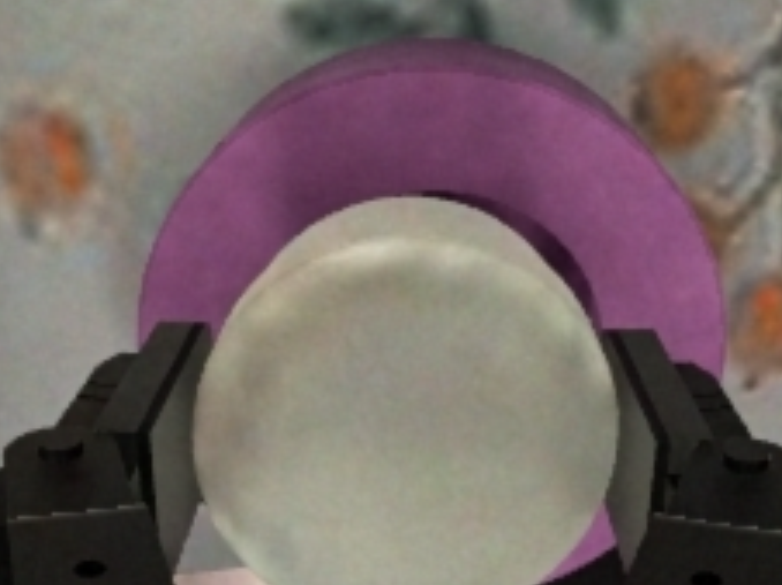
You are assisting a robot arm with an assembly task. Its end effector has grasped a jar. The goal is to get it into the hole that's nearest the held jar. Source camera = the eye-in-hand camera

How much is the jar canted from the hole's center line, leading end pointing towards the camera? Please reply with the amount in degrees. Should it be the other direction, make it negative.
-1
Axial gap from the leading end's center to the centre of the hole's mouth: 19.1 mm

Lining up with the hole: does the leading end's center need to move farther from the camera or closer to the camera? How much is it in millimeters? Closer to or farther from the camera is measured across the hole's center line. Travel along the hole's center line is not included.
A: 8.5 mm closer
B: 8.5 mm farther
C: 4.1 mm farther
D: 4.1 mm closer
B
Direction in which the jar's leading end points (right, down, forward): [0.02, -0.15, 0.99]
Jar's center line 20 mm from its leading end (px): (402, 421)
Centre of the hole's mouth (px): (431, 363)
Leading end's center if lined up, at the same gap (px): (430, 414)
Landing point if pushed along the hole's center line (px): (408, 315)
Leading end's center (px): (405, 363)
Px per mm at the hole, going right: 6.0
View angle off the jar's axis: 23°
